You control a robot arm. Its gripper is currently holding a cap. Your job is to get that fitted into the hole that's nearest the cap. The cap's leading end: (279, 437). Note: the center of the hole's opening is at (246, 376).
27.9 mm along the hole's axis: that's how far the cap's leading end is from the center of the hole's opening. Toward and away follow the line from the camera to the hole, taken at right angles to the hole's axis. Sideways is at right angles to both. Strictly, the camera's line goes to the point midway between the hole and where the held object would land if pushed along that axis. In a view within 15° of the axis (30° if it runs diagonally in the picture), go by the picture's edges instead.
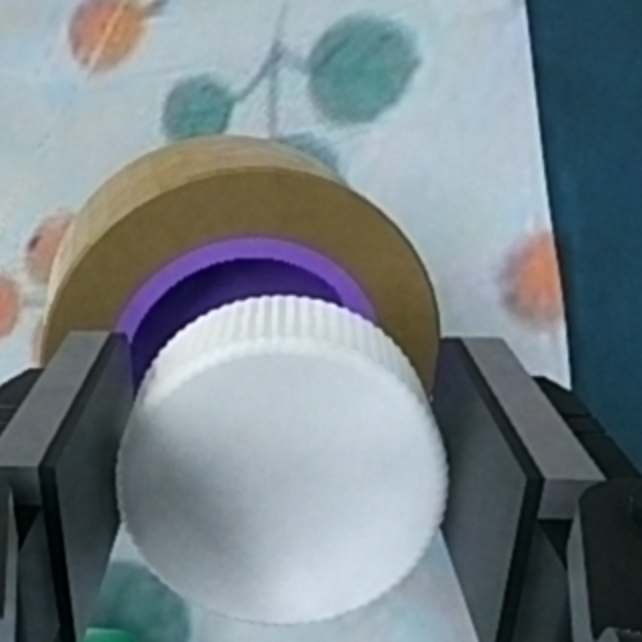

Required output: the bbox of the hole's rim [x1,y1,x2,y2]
[125, 257, 364, 477]
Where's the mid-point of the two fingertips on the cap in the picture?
(281, 420)
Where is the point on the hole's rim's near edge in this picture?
(203, 267)
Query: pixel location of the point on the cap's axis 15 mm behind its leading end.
(279, 492)
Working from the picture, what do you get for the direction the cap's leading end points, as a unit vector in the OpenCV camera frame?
[0.06, -0.44, 0.90]
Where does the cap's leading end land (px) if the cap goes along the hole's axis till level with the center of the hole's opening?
(246, 356)
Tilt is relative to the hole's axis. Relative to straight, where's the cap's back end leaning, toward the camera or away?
It's leaning toward the camera.
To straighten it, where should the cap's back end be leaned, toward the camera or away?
It should be leaned away from the camera.
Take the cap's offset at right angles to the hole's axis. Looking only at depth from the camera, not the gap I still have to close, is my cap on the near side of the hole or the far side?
It's on the near side.
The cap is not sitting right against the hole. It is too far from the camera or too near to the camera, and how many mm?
Too near to the camera, by 4 mm.
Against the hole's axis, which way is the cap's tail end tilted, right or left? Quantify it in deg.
left, 10 degrees
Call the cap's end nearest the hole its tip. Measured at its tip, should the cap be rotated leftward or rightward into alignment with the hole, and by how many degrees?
Leftward, 10°
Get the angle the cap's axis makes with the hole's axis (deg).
12 degrees
